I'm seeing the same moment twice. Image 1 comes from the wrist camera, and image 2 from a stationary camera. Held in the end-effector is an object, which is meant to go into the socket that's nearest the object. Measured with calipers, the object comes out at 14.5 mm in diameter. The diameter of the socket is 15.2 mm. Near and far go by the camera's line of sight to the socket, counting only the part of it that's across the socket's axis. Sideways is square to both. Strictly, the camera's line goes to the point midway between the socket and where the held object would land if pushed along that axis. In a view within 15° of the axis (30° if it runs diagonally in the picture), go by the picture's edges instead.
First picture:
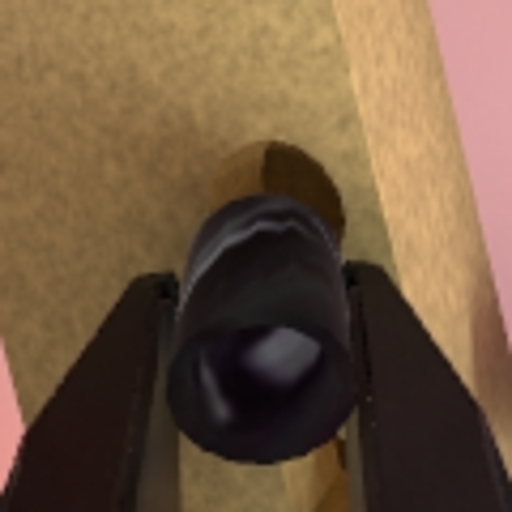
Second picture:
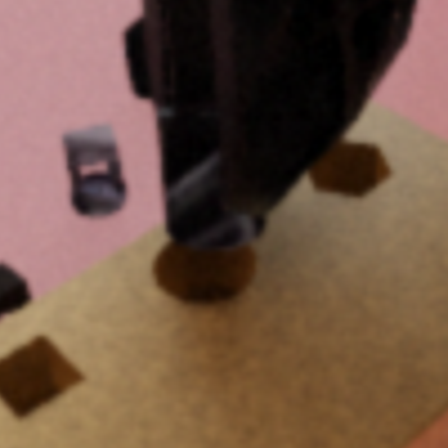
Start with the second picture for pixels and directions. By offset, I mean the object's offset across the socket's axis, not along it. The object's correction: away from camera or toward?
Toward the camera.
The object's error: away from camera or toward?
Away from the camera.
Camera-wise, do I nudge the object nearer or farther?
nearer
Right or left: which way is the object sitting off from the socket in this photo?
right
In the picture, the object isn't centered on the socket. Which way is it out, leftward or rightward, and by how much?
Rightward, 2.0 mm
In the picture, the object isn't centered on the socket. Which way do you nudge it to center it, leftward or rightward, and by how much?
Leftward, 2.0 mm
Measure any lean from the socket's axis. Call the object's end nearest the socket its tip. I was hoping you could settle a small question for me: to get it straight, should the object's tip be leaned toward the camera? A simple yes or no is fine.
No
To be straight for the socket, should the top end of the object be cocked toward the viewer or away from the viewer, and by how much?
Toward the viewer, 28°
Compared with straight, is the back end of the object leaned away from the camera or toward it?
Away from the camera
